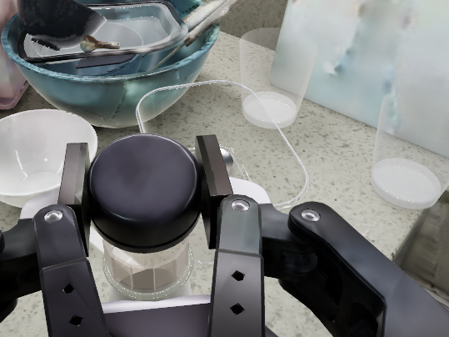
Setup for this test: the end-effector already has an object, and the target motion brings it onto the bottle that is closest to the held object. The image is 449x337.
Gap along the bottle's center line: 24 mm
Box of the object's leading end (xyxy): [88, 157, 201, 254]
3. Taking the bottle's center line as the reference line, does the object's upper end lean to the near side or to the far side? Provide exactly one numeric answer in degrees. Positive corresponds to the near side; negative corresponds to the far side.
11
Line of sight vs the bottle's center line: 40°
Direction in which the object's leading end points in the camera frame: [-0.02, 0.68, 0.74]
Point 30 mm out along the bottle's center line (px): [143, 178]
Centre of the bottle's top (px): [146, 232]
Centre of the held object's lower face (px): [145, 202]
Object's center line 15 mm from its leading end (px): [144, 178]
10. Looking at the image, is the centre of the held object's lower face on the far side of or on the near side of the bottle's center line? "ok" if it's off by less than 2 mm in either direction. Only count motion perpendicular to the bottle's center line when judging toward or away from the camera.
Near side
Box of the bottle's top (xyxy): [102, 200, 189, 268]
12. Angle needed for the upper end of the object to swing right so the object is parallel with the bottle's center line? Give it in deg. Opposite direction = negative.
-1
